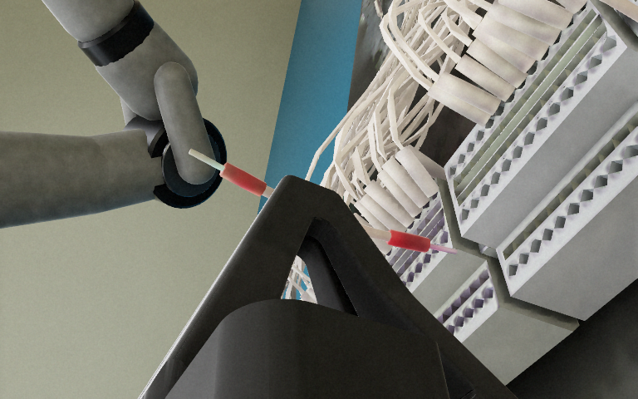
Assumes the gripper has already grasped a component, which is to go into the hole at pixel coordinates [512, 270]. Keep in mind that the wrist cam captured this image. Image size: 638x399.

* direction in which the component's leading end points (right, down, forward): [0.88, 0.33, 0.35]
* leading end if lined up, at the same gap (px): (444, 246)

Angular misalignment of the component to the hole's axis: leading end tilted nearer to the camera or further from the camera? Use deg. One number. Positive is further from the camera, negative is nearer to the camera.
4.6

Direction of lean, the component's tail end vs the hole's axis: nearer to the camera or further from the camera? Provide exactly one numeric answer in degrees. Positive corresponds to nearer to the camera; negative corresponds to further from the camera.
4.6
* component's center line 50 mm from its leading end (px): (283, 188)
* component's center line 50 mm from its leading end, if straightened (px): (278, 190)
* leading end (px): (456, 252)
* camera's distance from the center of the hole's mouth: 18.0 cm

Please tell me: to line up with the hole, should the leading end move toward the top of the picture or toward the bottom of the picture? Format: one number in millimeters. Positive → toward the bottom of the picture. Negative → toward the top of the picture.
0

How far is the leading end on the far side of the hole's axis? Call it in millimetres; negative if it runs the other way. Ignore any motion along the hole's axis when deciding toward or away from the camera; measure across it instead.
-7

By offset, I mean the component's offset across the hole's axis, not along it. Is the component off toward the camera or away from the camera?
toward the camera
